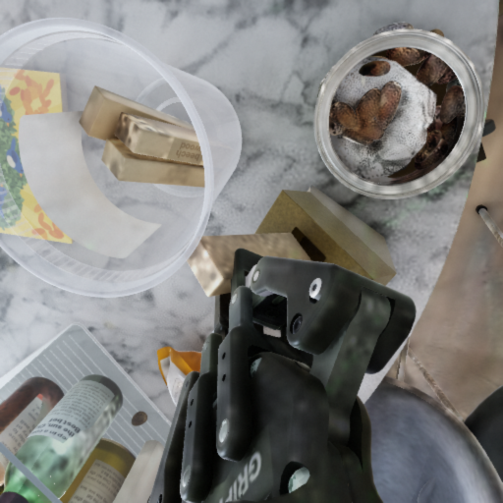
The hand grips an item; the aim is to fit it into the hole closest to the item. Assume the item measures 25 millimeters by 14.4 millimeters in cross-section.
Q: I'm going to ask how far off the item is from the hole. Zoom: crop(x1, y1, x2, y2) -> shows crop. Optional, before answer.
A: crop(160, 150, 350, 340)
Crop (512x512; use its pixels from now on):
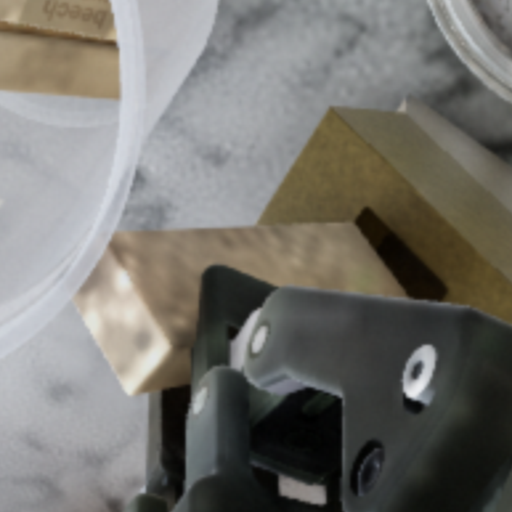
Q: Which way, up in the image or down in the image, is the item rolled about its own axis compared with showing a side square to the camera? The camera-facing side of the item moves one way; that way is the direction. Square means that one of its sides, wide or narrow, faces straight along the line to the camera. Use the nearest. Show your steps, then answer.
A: Across its leading end, its midline runs from [334, 242] to [398, 330]
Square to the camera, that would run from [359, 228] to [372, 342]
So it's rolled about 34° up in the image
Answer: up
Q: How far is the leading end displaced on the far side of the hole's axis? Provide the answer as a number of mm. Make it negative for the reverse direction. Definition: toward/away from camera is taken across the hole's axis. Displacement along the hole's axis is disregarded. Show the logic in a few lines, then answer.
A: Leading end at [365, 285], hole at [385, 275]
Gap along the axis ≈ 4.7 mm
Pushed straight in, it lands at [377, 284]
Its miss has a component of 8.5 px away from the camera
Scale that way ≈ 3.8 px/mm
Offset = 8.5 / 3.8 = 2.2 mm
Answer: 2.2
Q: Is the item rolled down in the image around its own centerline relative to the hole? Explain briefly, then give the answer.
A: Across its leading end, its midline runs from [334, 242] to [398, 330]
Matched to the hole, that would run from [330, 247] to [403, 325]
So it's rolled about 8° down in the image
Answer: yes
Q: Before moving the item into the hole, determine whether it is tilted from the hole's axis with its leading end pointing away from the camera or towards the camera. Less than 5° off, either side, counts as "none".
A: none
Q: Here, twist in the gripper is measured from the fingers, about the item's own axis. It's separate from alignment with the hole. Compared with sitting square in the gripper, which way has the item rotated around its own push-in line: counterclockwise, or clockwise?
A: It has rotated clockwise, by 9 degrees.
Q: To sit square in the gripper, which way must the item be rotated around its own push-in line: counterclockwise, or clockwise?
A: It must be rotated counterclockwise, by 9 degrees.
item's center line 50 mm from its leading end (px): [209, 303]
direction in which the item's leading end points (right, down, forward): [0.65, -0.06, 0.76]
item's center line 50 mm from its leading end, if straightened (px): [210, 302]
